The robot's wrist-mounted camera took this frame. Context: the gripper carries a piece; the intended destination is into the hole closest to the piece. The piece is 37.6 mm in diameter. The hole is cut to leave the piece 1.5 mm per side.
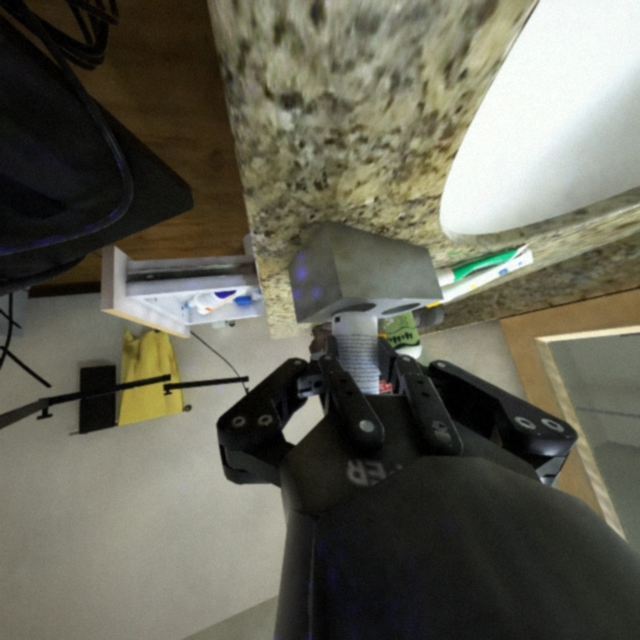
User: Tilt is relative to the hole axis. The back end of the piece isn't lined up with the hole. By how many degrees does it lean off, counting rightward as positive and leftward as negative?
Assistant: -12.0°
